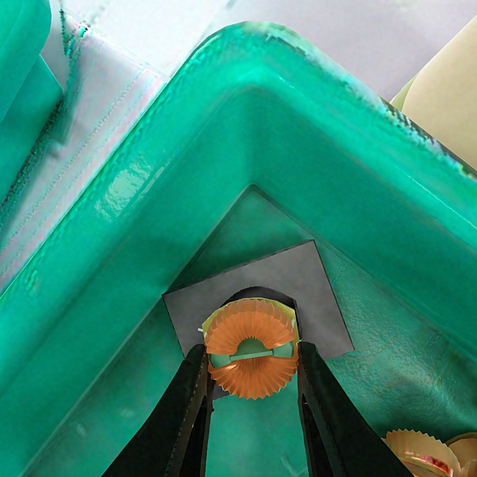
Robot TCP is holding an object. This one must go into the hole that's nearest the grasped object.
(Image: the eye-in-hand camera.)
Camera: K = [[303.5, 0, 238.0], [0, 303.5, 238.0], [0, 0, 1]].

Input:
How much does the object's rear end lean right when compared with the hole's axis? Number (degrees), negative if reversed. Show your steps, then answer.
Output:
Leading end at (250, 336)
10 mm back along its center line: (250, 348)
If it were straight, that would be at (250, 346)
The difference has a component of 0.9 px left
At about 3.11 px/mm, that's 0.9 / 3.11 = 0.3 mm
Its rear end leans asin(0.3 / 10) = 2° that way, so its leading end points right
Final answer: -2
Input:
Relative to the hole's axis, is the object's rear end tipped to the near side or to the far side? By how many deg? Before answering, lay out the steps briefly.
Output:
If it were straight, the object would be seen about 17° from end-on
It's seen about 22° from end-on
Its rear end leans 22 - 17 = 5° to the far side, so its leading end points to the near side
Final answer: Far side, 5°
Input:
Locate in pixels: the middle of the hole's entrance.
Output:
(257, 325)
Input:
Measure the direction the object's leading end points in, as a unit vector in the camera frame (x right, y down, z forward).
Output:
[0.05, -0.08, 1.00]
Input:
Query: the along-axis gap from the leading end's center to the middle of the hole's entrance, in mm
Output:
13.2 mm
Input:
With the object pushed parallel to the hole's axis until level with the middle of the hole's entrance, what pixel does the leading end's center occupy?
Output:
(249, 326)
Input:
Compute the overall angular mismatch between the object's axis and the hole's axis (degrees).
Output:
5°
